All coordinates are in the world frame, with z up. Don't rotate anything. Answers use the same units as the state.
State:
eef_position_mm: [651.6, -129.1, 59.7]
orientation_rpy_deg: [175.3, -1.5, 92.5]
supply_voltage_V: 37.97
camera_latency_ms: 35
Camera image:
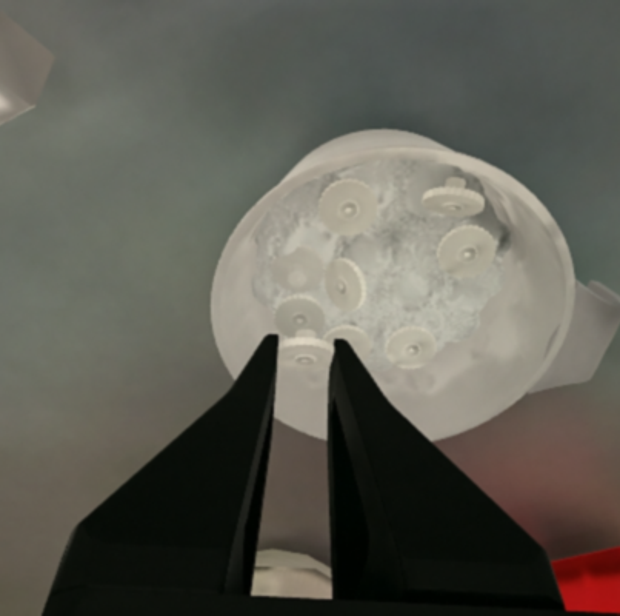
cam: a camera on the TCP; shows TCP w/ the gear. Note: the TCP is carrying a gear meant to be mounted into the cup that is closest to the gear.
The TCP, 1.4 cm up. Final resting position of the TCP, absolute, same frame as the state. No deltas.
[651.6, -129.1, 73.7]
